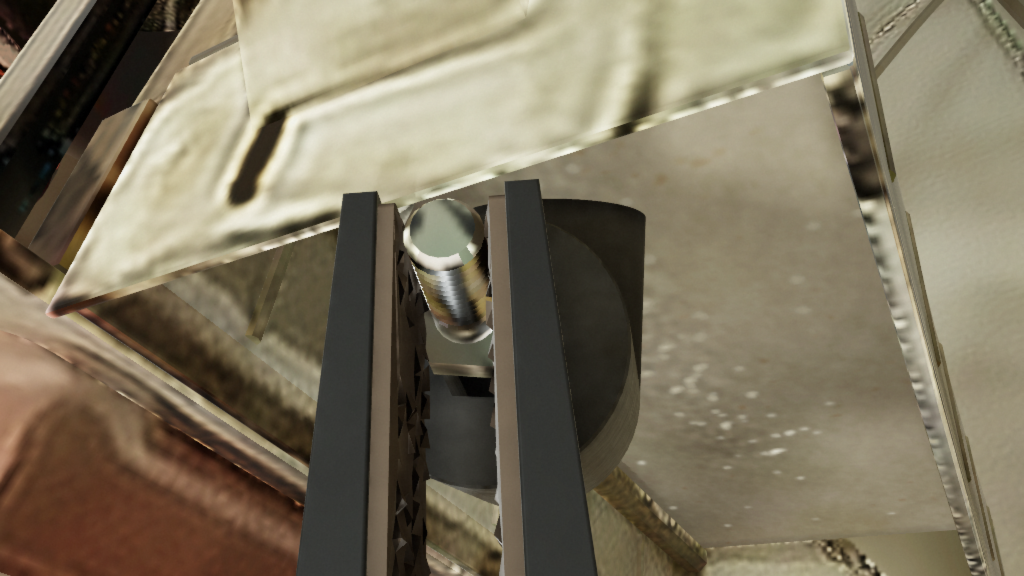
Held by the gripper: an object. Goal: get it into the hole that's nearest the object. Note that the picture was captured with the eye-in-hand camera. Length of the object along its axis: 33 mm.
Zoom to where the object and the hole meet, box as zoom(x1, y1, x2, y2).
zoom(280, 180, 550, 450)
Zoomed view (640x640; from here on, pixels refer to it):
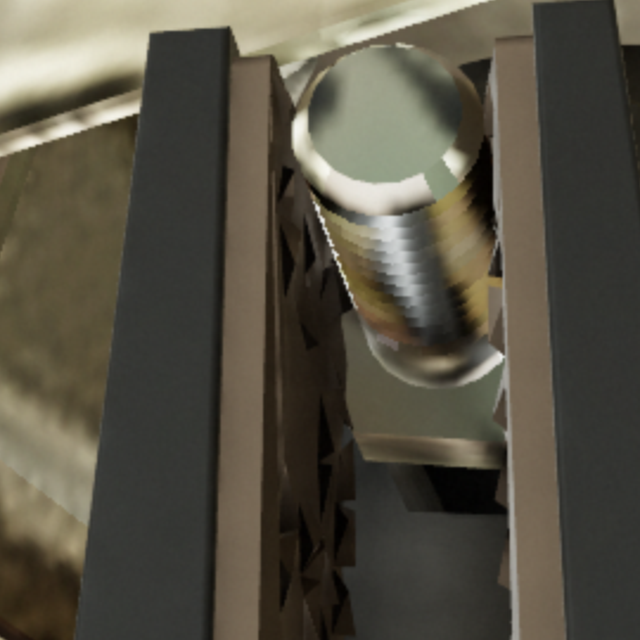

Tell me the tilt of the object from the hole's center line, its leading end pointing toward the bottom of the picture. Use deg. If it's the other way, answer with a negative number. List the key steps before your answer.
Leading end at (451, 351)
30 mm back along its center line: (392, 144)
If it were straight, that would be at (322, 188)
The difference has a component of 42.3 px toward the top of the picture
At about 18.2 px/mm, that's 42.3 / 18.2 = 2.3 mm
Its rear end leans asin(2.3 / 30) = 4° that way, so its leading end points toward the bottom of the picture
Final answer: 4

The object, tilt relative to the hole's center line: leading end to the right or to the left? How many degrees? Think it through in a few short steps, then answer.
Leading end at (451, 351)
30 mm back along its center line: (392, 144)
If it were straight, that would be at (322, 188)
The difference has a component of 67.3 px to the right
At about 18.97 px/mm, that's 67.3 / 18.97 = 3.5 mm
Its rear end leans asin(3.5 / 30) = 7° that way, so its leading end points to the left
Final answer: 7° left

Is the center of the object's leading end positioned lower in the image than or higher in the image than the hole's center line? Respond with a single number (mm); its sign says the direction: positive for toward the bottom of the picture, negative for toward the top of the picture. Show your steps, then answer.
Leading end at (451, 351), hole at (491, 386)
Gap along the axis ≈ 8.1 mm
Pushed straight in, it lands at (477, 383)
Its miss has a component of 3.4 px toward the top of the picture
Scale that way ≈ 14.06 px/mm
Offset = 3.4 / 14.06 = 0.2 mm
Final answer: -0.2
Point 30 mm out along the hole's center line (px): (381, 244)
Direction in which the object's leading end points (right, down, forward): [0.06, 0.40, 0.92]
